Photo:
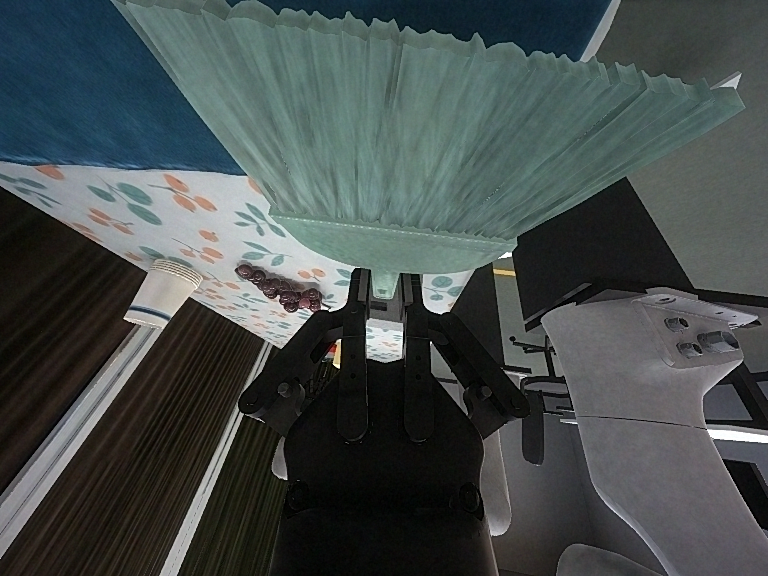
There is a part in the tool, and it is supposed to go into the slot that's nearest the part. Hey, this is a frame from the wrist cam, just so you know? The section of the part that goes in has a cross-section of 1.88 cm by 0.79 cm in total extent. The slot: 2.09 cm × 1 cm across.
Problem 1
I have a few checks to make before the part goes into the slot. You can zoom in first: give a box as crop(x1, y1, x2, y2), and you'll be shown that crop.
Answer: crop(330, 230, 440, 340)
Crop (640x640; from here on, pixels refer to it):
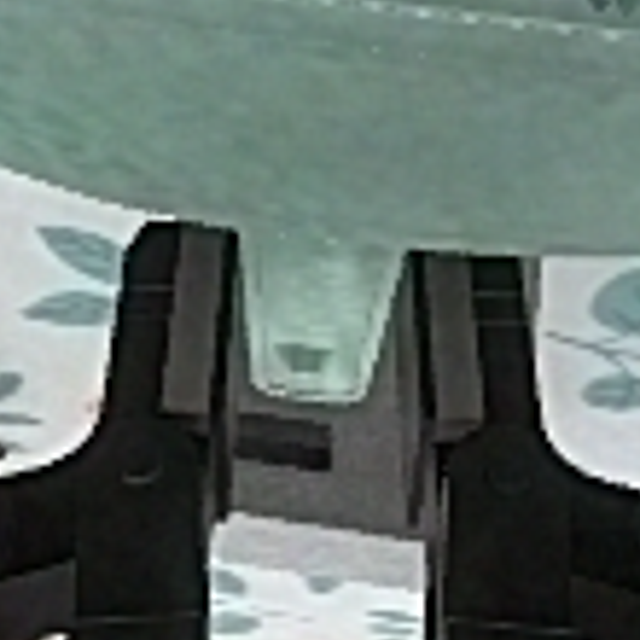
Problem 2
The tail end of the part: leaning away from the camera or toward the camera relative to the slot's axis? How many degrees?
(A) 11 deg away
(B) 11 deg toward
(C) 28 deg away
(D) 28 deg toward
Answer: B
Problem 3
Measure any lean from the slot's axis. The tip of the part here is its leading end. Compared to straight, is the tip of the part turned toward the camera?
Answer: No
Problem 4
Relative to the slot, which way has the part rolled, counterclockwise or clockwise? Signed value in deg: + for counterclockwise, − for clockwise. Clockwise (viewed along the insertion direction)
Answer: 2
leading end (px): [310, 378]
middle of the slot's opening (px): [278, 440]
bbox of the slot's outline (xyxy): [218, 408, 336, 473]
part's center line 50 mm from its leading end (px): [328, 279]
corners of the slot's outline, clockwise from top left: [227, 408], [336, 425], [329, 473], [218, 456]
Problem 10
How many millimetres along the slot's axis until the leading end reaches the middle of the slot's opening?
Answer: Hard to tell from this far: about 5 to 31 mm. A closer look would settle it.
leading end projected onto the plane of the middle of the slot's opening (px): [300, 444]
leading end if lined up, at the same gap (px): [286, 374]
